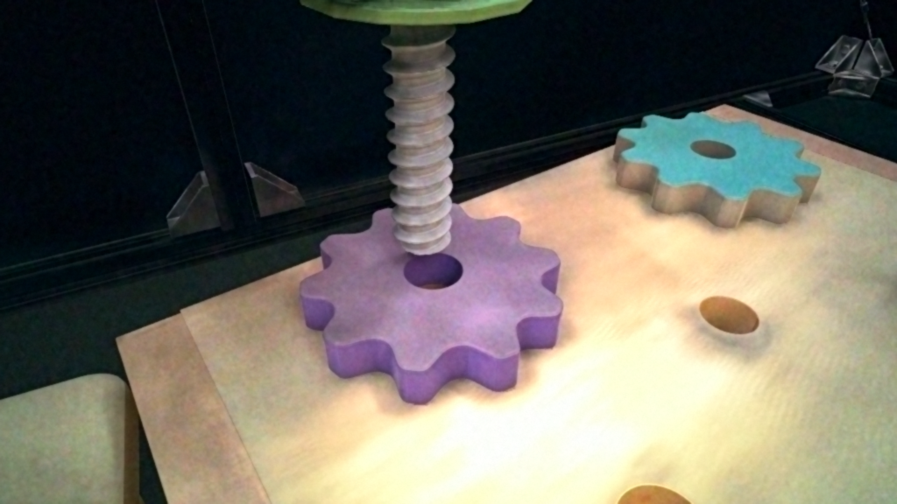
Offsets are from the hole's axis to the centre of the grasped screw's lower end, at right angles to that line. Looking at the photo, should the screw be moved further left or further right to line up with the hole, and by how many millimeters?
Further right, 1.6 mm
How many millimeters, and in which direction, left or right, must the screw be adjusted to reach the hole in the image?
1.6 mm, right
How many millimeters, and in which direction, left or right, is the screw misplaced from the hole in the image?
1.6 mm, left
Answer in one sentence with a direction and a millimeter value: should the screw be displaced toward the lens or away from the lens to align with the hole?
It should be displaced 2.3 mm toward the lens.
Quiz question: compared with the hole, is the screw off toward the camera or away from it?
Away from it
